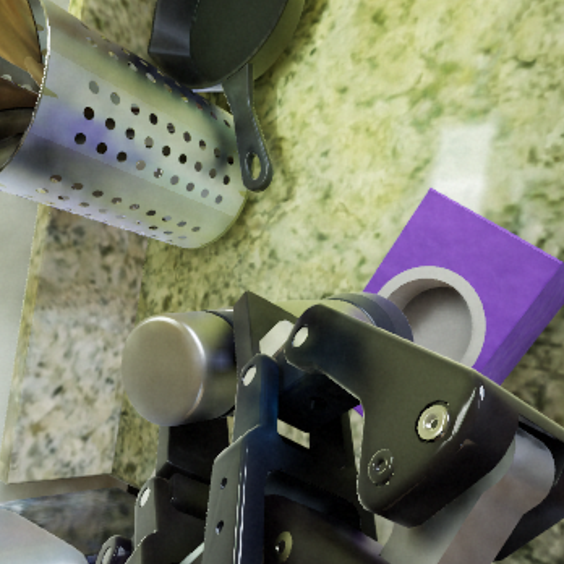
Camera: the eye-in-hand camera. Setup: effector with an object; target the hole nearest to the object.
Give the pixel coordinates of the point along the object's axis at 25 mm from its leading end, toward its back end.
(341, 348)
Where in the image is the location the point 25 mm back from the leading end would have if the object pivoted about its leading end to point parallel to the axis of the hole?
(336, 340)
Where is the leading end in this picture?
(363, 346)
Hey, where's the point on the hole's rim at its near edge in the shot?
(470, 340)
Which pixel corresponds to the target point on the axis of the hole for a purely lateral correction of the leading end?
(384, 318)
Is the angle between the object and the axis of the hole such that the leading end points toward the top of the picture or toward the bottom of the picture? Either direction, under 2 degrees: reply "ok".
up
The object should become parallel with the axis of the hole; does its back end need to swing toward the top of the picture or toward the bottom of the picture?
up
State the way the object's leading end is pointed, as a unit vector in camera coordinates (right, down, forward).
[0.50, -0.05, 0.86]
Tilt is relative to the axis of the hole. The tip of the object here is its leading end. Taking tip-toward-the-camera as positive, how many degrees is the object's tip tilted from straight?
-7.8 degrees
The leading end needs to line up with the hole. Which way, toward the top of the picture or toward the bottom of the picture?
up
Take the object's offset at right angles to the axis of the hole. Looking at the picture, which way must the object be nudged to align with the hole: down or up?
Up
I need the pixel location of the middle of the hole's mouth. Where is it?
(421, 329)
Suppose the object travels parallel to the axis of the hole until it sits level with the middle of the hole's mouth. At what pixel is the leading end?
(402, 353)
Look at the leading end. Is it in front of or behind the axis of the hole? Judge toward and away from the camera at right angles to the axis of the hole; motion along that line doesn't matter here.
behind
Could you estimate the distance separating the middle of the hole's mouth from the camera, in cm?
31.0 cm
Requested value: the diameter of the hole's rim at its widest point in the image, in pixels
104
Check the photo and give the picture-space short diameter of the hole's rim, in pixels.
96
